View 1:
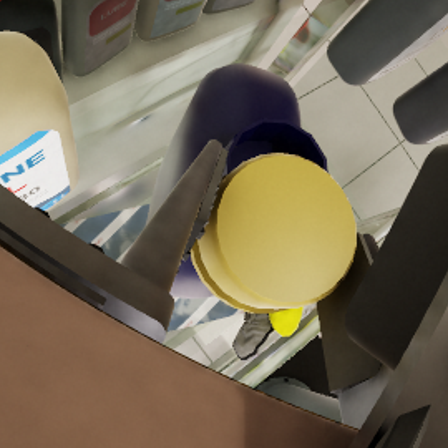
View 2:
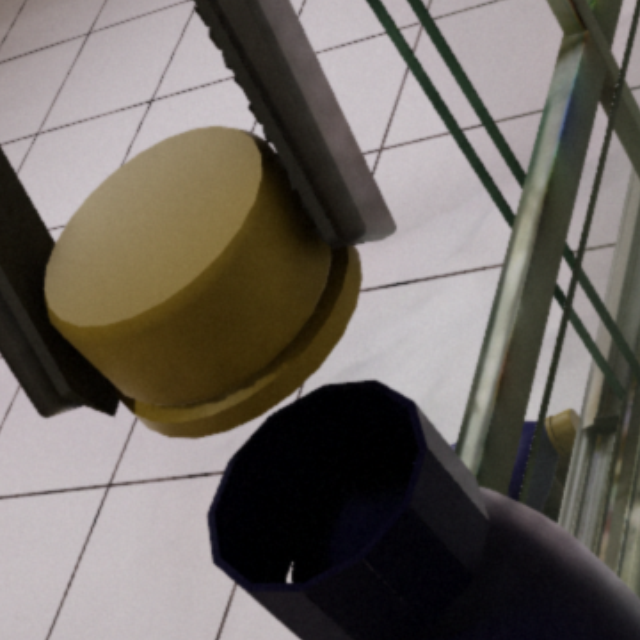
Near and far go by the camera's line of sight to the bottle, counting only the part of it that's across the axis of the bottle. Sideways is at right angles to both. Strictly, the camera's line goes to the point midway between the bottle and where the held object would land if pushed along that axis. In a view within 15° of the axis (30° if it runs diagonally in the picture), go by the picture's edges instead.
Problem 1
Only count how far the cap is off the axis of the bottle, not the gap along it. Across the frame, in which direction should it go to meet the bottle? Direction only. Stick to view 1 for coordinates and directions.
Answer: right
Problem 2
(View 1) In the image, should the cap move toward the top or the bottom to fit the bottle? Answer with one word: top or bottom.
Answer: top
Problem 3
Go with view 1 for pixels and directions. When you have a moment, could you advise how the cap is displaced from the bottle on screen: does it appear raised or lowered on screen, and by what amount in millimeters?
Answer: Lowered, 27.8 mm
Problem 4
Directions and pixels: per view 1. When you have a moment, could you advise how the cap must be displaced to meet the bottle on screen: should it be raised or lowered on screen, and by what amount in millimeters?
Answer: Raised, 27.8 mm
